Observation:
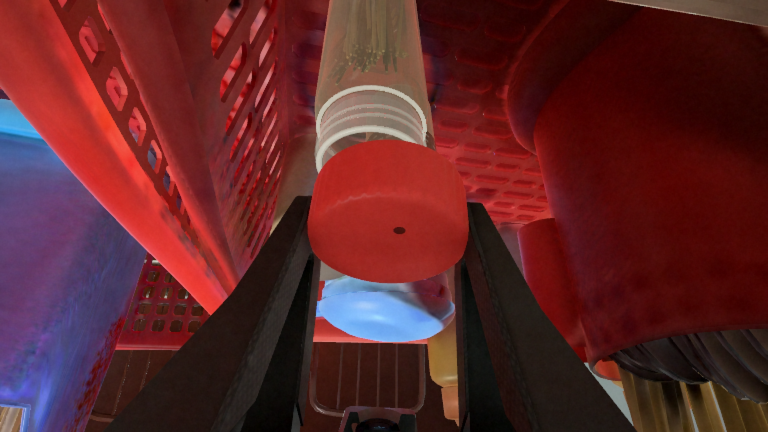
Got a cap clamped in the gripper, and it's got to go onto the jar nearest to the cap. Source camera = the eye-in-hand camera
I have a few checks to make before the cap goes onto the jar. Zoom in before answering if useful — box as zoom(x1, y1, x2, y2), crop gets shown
zoom(280, 60, 530, 310)
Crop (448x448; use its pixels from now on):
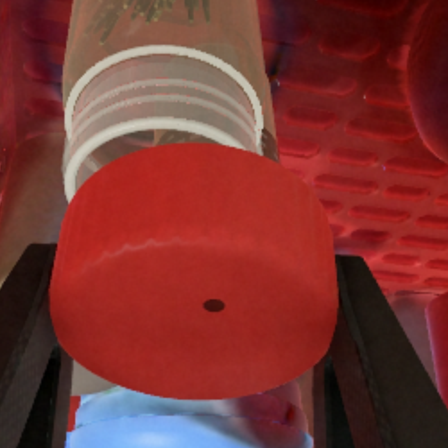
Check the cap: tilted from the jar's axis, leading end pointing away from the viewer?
yes
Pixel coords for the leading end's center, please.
(195, 249)
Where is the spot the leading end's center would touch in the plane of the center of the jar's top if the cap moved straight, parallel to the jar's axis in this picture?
(194, 188)
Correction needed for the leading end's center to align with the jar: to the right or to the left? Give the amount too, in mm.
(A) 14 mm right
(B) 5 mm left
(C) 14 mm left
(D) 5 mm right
B
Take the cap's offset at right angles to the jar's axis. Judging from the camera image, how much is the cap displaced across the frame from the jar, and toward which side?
5 mm toward the right
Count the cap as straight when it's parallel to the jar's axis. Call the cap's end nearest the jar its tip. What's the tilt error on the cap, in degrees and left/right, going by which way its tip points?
3° right
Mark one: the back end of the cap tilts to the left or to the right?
left
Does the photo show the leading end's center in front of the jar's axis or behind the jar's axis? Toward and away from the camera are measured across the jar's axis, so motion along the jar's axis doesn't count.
in front
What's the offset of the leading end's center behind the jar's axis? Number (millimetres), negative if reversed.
-2
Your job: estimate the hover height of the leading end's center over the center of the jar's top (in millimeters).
13
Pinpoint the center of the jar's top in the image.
(163, 195)
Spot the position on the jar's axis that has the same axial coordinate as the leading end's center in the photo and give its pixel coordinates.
(162, 256)
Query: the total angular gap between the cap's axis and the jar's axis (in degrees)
8
